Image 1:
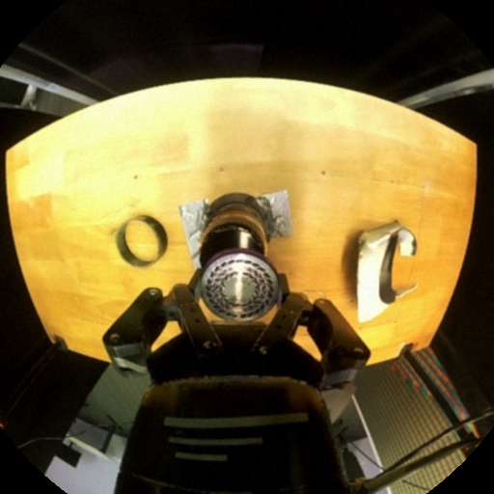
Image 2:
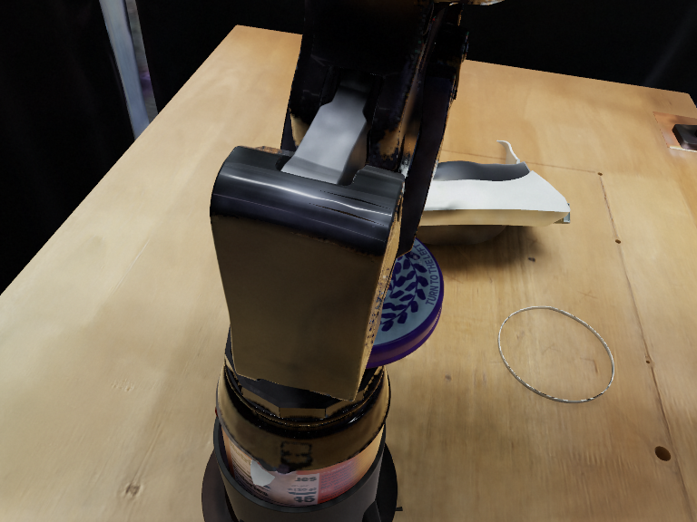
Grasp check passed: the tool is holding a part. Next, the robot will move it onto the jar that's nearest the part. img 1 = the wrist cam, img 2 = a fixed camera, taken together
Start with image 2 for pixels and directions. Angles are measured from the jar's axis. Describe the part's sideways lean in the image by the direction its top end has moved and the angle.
Left, 2°
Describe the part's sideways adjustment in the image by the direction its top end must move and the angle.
Right, 2°
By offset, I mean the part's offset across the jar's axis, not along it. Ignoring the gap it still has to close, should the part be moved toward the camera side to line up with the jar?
Yes
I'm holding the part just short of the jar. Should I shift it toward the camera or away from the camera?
I should shift it toward the camera.
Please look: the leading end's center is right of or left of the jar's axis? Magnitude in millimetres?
Right, 14.3 mm
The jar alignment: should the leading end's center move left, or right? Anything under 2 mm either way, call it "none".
Left
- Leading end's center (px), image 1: [239, 285]
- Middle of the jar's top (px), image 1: [231, 261]
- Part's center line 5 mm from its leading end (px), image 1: [239, 288]
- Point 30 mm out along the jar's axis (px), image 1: [229, 275]
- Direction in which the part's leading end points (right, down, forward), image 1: [-0.01, -0.28, 0.96]
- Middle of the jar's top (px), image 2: [305, 337]
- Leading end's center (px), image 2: [348, 291]
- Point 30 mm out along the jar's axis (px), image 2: [307, 284]
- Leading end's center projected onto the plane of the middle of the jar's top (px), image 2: [344, 328]
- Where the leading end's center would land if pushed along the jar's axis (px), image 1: [240, 274]
